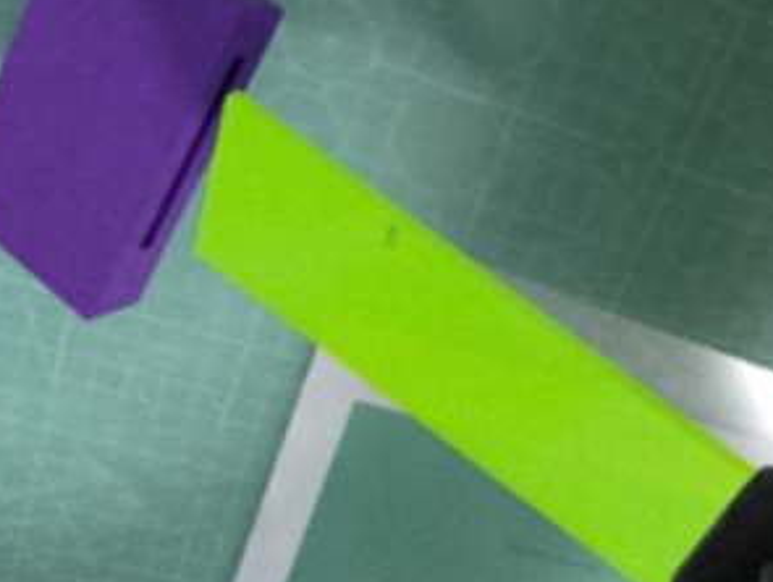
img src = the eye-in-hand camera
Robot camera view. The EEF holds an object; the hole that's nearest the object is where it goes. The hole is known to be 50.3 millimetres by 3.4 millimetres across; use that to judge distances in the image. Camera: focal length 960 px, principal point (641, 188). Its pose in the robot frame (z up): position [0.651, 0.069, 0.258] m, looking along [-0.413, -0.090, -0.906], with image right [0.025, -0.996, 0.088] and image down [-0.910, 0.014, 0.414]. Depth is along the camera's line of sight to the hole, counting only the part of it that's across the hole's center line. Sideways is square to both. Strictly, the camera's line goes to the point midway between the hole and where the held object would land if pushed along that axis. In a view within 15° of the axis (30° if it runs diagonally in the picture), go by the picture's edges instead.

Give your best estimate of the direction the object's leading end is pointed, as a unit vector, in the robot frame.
[0.48, 0.79, -0.37]
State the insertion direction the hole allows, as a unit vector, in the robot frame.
[0.47, 0.77, -0.44]
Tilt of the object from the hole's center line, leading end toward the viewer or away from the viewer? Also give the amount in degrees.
4° toward
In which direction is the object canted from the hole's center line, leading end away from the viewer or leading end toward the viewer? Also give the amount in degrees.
4° toward
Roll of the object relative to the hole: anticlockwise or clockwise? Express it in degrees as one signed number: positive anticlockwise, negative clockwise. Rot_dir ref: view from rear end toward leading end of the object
22
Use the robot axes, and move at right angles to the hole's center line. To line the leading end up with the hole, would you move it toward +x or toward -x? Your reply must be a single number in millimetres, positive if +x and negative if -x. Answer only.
0.2
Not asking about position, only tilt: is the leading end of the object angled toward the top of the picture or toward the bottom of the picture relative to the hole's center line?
down
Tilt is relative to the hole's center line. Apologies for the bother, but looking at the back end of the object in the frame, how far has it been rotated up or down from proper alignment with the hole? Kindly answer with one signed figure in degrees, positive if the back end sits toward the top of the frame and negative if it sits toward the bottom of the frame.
+3°
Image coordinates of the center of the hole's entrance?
(190, 156)
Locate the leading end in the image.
(213, 176)
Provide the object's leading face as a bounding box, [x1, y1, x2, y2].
[193, 89, 236, 252]
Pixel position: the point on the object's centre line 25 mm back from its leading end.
(308, 247)
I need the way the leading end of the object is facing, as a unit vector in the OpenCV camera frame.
[-0.81, -0.58, 0.06]
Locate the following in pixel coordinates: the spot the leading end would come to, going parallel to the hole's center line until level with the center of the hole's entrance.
(189, 157)
